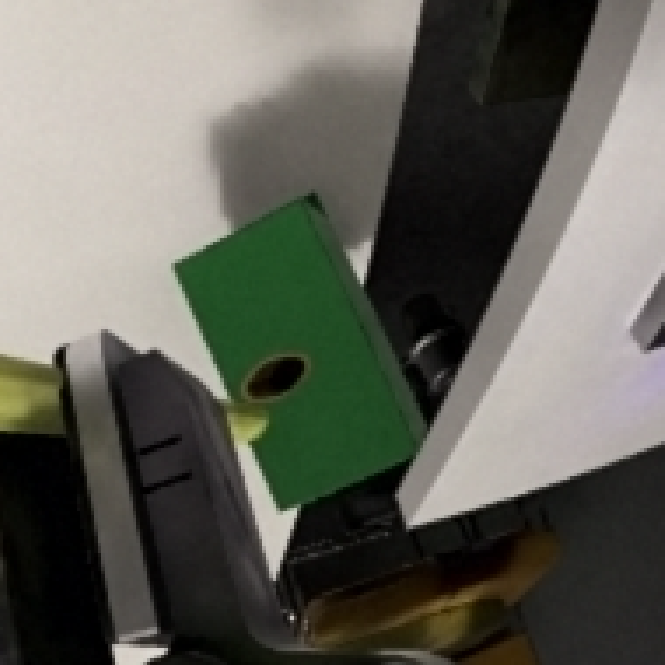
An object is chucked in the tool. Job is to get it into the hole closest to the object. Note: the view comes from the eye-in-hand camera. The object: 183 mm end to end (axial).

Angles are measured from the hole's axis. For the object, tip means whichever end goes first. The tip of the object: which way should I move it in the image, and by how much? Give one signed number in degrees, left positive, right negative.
3°
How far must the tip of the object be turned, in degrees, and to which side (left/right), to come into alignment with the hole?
3 degrees, left
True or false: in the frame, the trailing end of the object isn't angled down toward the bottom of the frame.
True
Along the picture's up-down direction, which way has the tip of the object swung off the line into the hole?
Downward
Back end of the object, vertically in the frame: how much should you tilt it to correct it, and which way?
9°, down
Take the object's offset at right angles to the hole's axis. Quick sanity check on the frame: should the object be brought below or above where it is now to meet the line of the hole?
Above
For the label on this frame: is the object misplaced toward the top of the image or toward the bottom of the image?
Bottom
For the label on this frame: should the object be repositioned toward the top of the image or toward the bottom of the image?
Top
